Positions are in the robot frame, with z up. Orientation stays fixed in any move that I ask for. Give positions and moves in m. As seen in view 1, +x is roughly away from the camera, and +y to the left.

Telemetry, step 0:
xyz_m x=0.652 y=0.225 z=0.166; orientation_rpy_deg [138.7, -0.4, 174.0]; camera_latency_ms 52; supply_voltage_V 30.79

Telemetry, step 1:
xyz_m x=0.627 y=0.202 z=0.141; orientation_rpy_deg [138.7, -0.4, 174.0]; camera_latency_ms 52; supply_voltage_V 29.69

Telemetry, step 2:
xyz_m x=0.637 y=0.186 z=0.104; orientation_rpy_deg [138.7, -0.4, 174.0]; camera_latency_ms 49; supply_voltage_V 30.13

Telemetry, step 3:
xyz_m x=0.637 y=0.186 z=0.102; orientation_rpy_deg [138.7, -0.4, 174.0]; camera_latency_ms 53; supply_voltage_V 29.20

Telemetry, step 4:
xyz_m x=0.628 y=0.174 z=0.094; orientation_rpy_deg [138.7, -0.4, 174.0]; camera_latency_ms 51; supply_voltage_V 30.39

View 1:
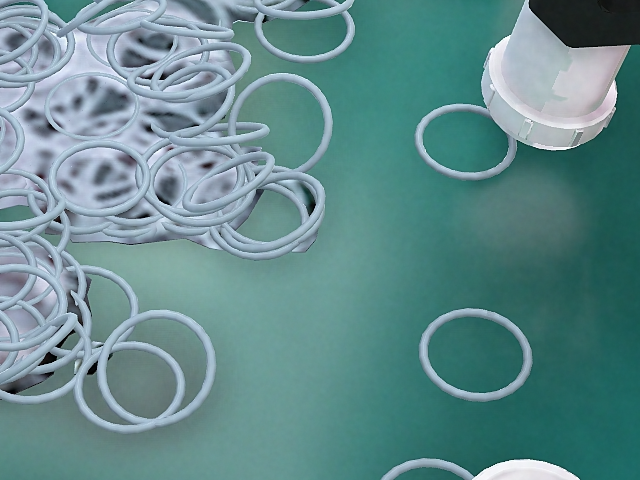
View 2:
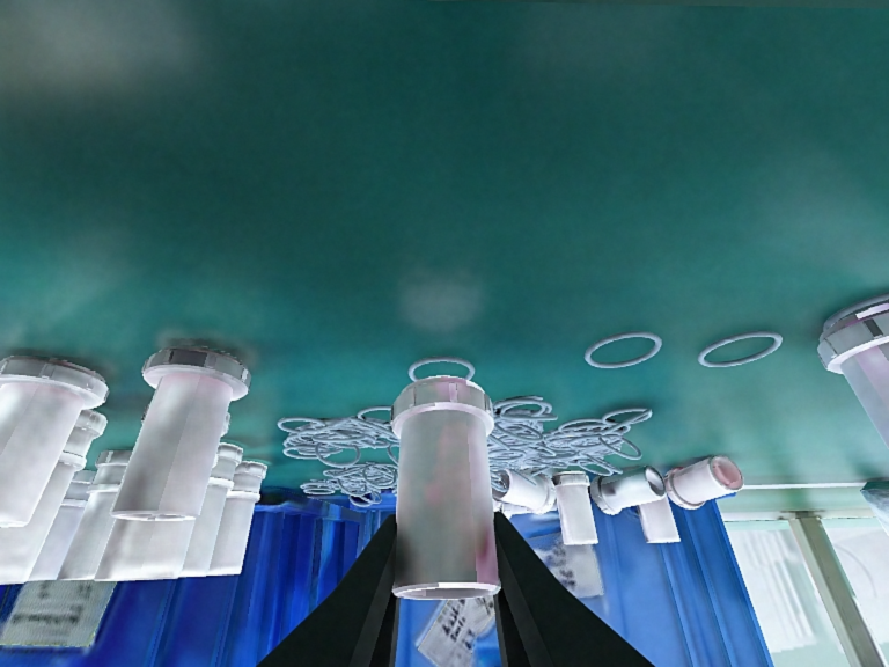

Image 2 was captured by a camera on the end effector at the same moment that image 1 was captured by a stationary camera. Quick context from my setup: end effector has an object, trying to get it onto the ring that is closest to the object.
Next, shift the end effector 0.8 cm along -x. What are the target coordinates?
x=0.620 y=0.174 z=0.094

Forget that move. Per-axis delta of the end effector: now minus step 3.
x=-0.009 y=-0.012 z=-0.008

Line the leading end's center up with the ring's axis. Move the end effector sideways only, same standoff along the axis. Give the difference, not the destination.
x=0.002 y=0.015 z=0.000

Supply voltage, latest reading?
30.39 V
